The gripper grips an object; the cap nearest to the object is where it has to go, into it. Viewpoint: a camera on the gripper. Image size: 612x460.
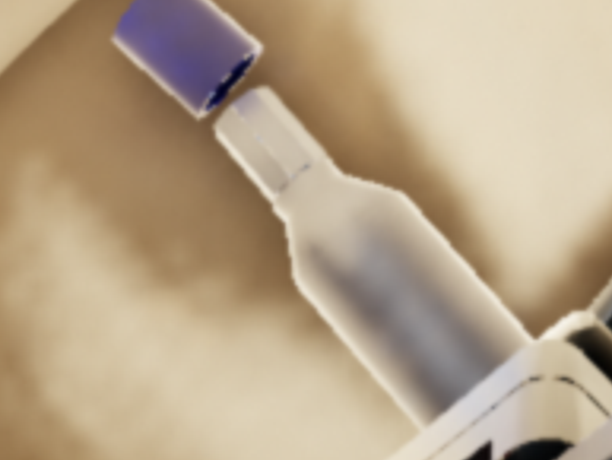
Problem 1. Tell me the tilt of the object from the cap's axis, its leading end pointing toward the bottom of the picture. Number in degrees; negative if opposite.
-7
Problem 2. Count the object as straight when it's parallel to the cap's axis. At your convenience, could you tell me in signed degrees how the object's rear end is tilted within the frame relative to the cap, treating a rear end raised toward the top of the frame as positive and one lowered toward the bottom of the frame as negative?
-7°
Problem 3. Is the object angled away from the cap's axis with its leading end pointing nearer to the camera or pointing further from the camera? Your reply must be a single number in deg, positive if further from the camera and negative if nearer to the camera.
15
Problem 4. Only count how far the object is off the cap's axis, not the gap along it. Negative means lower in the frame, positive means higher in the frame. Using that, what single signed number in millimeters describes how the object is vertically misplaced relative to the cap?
-3 mm
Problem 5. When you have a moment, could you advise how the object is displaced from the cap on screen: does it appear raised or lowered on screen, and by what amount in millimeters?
Lowered, 3 mm
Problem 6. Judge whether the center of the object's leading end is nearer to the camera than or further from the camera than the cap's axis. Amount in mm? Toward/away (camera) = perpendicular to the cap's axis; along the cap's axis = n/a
Hard to tell from this view: somewhere between 2 mm further and 20 mm further. I'd look again from closer, or from another side.
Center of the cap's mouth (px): (230, 82)
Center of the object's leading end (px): (241, 111)
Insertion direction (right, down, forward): [-0.75, -0.66, -0.04]
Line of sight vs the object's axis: 69°
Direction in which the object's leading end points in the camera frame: [-0.64, -0.73, 0.22]
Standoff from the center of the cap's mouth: 5 mm
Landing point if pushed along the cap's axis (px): (223, 95)
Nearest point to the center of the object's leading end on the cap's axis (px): (248, 99)
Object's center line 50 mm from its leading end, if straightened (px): (434, 282)
